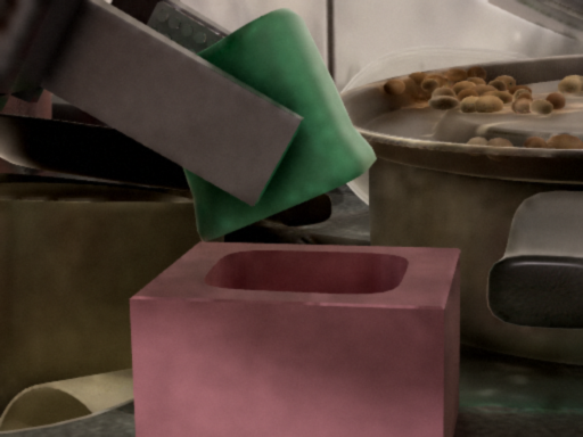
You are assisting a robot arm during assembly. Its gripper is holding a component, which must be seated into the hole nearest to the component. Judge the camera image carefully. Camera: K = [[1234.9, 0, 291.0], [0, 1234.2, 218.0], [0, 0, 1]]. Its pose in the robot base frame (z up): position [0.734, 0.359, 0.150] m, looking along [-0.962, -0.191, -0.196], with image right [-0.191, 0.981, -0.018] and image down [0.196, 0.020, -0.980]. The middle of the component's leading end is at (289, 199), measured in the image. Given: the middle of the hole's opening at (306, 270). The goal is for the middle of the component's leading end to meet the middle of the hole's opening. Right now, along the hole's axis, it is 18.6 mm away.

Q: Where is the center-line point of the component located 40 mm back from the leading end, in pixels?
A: (224, 55)
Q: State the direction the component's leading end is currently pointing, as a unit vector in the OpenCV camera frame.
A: [0.41, 0.91, 0.11]
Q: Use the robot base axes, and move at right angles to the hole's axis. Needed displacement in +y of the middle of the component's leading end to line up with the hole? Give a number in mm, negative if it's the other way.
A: 4
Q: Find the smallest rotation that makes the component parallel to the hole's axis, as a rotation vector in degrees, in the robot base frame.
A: [-24, 0, 0]
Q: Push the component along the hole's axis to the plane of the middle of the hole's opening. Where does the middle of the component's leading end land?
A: (290, 270)
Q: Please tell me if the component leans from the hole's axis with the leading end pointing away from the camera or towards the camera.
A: Towards
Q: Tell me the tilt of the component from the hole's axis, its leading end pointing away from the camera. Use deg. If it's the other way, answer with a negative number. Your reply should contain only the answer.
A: -5
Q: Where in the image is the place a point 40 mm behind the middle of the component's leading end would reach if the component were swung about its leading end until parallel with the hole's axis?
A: (286, 41)
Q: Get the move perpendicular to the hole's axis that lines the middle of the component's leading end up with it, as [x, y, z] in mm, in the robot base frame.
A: [-0.5, 4.1, 0.0]
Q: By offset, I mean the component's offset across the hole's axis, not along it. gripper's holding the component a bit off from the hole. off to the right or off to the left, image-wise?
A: to the left
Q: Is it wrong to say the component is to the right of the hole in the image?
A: Yes
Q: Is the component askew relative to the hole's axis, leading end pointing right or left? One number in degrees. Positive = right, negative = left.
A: 23
